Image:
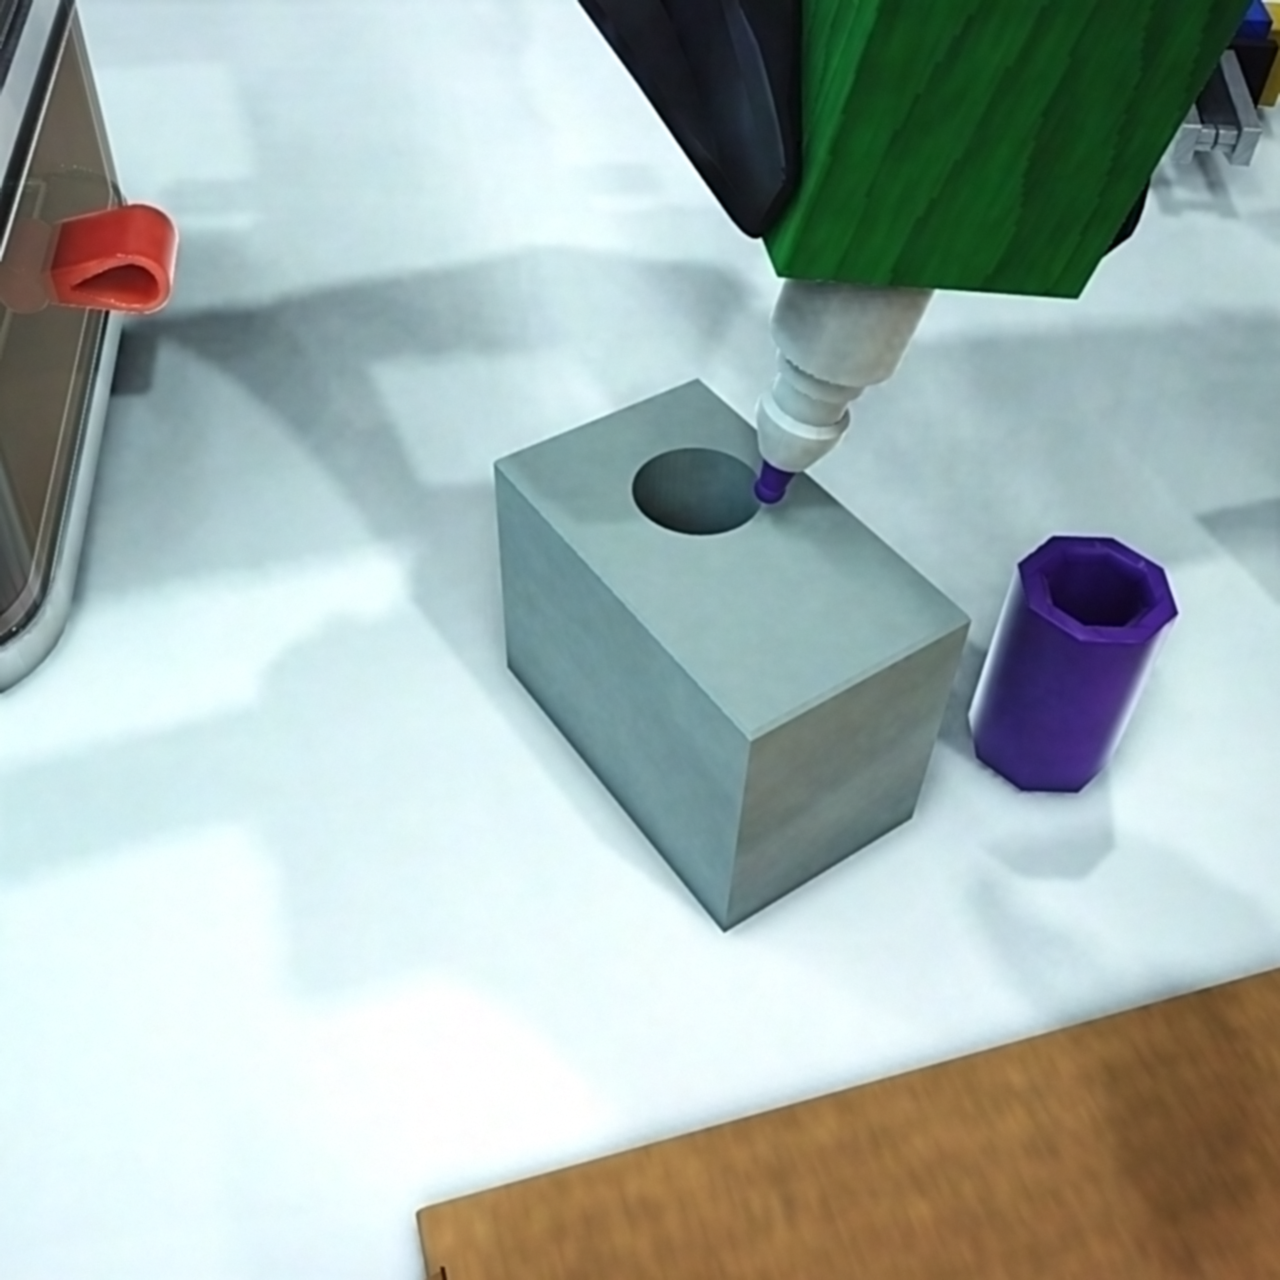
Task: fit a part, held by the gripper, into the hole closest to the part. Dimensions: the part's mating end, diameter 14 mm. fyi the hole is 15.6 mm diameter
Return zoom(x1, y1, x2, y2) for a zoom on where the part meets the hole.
zoom(250, 40, 1010, 800)
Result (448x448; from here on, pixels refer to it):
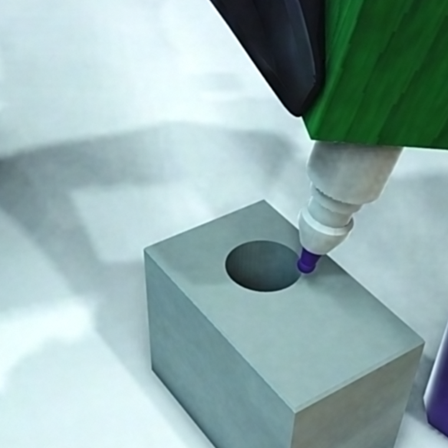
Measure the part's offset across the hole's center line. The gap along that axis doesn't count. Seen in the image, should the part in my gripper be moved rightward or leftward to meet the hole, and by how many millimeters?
Leftward, 8.0 mm
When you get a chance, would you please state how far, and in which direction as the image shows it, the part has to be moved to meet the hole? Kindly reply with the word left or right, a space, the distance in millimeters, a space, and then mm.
left 8.0 mm
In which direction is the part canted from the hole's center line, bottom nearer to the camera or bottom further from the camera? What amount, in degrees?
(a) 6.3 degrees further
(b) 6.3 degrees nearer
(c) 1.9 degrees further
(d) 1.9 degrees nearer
c
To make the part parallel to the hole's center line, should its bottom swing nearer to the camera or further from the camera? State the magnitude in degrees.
1.9 degrees nearer
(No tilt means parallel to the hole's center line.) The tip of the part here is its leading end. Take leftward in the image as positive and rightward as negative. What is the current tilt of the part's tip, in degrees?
12.1°
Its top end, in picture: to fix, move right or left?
left
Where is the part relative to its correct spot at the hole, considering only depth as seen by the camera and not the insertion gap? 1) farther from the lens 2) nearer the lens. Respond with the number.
2
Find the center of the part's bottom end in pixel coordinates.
(303, 270)
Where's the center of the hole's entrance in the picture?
(263, 265)
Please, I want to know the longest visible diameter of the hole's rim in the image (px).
78
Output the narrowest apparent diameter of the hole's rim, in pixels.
51
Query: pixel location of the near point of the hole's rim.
(260, 291)
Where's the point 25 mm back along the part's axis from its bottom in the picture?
(347, 170)
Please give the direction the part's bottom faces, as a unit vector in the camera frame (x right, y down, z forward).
[-0.23, 0.61, 0.76]
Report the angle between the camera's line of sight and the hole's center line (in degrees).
48.7
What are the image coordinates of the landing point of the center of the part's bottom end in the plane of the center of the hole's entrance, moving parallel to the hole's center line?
(302, 282)
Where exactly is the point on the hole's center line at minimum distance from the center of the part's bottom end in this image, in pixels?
(264, 253)
